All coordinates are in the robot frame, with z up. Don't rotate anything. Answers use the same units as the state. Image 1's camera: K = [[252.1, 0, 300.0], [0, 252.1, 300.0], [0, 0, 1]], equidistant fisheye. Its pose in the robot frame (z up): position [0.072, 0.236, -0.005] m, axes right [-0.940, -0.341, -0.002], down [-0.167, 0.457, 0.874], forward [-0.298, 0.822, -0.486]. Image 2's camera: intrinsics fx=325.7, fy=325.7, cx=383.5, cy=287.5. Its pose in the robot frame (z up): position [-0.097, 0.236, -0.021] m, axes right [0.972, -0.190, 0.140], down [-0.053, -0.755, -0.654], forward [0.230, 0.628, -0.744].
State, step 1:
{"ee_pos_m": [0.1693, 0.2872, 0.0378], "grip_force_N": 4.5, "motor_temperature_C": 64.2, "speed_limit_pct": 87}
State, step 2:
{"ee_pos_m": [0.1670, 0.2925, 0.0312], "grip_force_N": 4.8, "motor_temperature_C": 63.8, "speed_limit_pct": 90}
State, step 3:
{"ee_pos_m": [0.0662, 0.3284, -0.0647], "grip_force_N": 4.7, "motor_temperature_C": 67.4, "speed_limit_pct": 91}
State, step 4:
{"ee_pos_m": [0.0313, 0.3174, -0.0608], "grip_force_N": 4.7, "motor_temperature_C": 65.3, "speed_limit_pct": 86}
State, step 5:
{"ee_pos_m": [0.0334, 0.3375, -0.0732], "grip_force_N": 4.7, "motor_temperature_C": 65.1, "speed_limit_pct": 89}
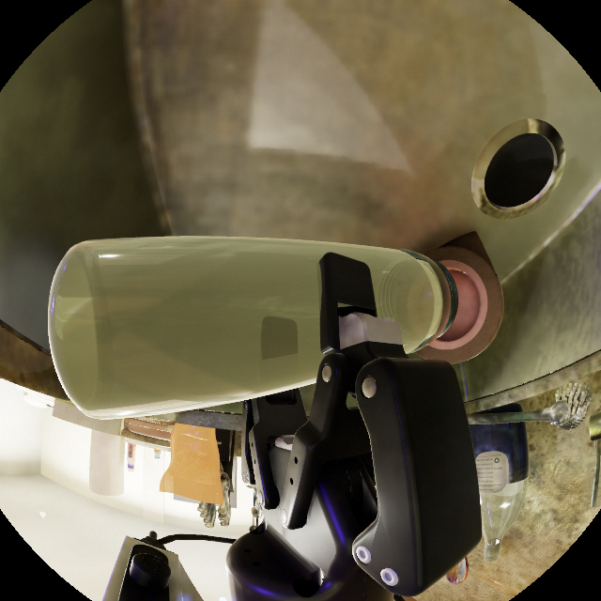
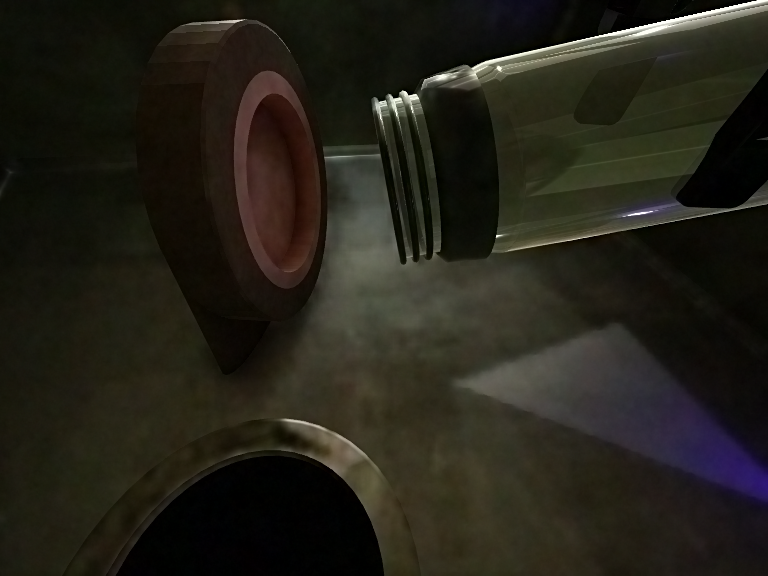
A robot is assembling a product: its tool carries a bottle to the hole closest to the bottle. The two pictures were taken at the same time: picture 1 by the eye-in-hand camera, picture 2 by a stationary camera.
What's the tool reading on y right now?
0.3375
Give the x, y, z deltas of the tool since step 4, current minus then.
[0.0021, 0.0201, -0.0124]
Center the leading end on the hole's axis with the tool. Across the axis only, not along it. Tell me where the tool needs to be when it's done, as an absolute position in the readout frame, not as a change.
[0.0313, 0.3323, -0.0709]
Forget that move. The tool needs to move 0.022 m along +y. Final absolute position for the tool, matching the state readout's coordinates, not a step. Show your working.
Now at [0.0334, 0.3375, -0.0732]
Move by [0.0000, 0.0220, 0.0000]
x: 0.0334 + 0.0000 = 0.0334
y: 0.3375 + 0.0220 = 0.3595
z: -0.0732 + 0.0000 = -0.0732
So: [0.0334, 0.3595, -0.0732]
